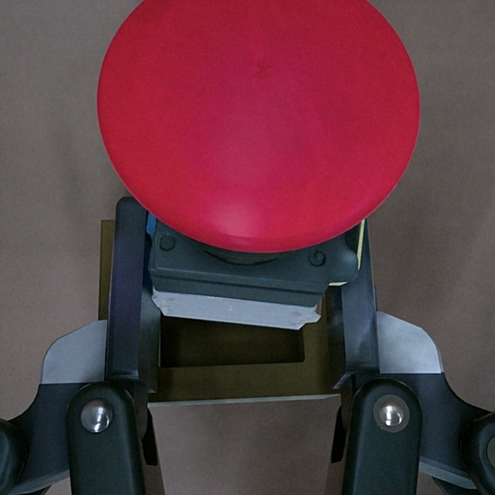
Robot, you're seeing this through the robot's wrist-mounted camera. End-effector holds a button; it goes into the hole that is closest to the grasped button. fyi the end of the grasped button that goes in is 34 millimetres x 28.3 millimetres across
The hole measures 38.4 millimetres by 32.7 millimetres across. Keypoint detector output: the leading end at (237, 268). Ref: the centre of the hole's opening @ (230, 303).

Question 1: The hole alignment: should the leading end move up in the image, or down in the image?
down

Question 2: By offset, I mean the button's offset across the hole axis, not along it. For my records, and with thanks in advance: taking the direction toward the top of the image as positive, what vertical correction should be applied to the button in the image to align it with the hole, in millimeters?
-5.8 mm

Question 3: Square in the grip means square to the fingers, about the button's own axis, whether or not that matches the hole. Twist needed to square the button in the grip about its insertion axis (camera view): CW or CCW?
CCW

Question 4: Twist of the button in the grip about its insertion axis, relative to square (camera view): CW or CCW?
CW

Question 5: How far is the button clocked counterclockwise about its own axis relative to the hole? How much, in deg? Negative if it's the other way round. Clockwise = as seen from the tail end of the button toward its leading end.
-8

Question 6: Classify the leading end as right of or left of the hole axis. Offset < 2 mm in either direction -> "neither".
neither

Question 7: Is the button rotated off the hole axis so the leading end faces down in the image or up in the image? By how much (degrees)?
down, 1°

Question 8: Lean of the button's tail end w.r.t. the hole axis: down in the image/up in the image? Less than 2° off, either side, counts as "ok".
ok
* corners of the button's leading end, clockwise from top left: (180, 208), (305, 222), (298, 331), (164, 317)
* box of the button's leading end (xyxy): [164, 208, 305, 331]
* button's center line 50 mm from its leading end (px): (248, 182)
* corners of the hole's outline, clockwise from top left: (157, 246), (296, 243), (305, 362), (157, 368)
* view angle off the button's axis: 16°
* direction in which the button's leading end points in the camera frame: [-0.05, 0.31, 0.95]
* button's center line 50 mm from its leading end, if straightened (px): (259, 187)
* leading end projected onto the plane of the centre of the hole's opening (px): (233, 282)
